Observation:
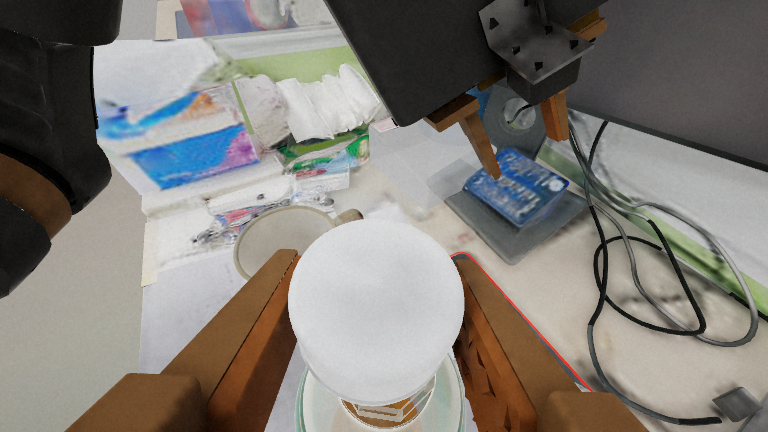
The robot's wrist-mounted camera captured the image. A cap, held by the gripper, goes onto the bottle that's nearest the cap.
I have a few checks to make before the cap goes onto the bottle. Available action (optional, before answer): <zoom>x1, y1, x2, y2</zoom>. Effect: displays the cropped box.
<zoom>270, 192, 510, 432</zoom>
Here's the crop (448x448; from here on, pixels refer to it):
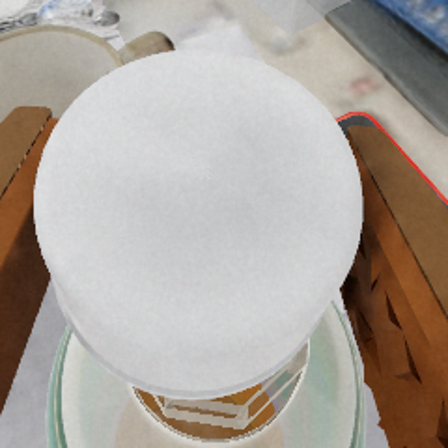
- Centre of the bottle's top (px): (217, 306)
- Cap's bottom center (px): (194, 237)
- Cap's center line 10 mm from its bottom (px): (198, 197)
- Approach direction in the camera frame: [-0.03, 0.68, 0.74]
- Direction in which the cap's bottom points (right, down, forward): [-0.07, 0.65, 0.75]
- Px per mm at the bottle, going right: 7.7
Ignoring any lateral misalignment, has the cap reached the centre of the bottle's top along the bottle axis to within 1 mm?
No
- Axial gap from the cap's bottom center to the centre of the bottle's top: 15.6 mm
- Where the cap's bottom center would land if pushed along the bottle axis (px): (193, 285)
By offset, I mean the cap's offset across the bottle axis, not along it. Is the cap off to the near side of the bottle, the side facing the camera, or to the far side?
far
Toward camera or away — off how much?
2.4 mm away from the camera.
